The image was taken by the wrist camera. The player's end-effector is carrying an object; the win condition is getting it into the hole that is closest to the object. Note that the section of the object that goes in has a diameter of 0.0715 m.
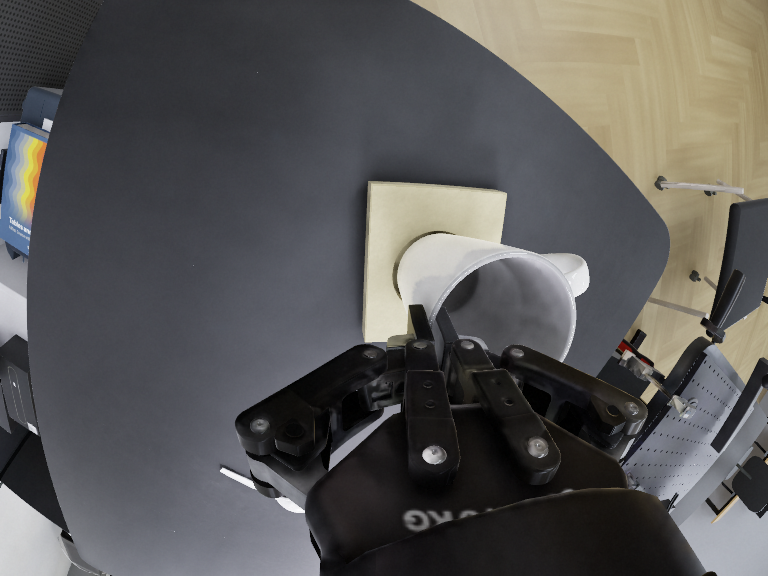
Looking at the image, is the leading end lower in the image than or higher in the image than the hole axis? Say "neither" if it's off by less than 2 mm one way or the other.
neither
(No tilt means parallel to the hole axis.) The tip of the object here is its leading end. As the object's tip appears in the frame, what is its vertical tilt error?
Tip tilted down
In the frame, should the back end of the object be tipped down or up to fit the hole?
down
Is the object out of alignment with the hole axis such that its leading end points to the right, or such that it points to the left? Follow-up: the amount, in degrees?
right, 2°
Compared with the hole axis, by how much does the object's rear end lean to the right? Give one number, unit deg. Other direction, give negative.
-2
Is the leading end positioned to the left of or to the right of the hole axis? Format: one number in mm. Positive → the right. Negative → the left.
+0.7
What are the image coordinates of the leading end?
[438, 275]
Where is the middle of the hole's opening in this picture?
[435, 273]
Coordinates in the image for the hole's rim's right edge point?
[476, 271]
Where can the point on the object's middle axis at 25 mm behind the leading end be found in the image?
[447, 282]
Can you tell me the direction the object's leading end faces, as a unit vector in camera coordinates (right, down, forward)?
[-0.11, -0.27, 0.96]
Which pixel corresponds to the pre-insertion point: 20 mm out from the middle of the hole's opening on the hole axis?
[443, 282]
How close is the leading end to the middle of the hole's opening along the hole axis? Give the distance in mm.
5.4 mm
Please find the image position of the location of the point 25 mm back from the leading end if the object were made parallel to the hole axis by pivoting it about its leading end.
[448, 286]
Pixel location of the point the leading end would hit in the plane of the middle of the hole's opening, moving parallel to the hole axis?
[436, 272]
